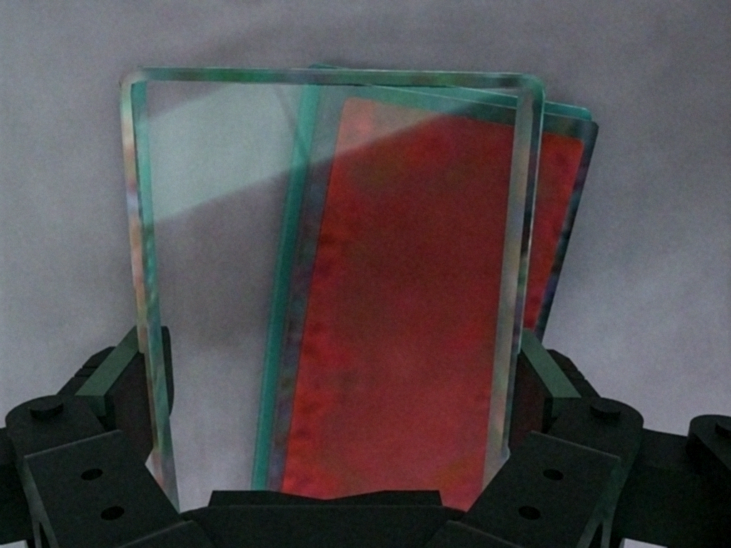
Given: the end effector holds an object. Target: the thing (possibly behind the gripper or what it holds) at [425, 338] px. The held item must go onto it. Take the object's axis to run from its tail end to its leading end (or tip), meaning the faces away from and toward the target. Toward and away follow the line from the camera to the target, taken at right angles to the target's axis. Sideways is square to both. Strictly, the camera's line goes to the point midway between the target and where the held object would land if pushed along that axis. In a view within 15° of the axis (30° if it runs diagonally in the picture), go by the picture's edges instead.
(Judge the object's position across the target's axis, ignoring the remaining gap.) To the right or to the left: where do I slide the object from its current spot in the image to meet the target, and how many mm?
To the right, 24 mm
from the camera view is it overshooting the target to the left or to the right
to the left
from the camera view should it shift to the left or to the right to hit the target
to the right
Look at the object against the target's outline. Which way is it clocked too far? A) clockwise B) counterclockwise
B
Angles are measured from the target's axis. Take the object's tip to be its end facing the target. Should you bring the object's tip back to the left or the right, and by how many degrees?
The left, 10°
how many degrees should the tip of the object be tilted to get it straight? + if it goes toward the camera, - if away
+7°
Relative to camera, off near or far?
Near
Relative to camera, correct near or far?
Far
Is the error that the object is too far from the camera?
No
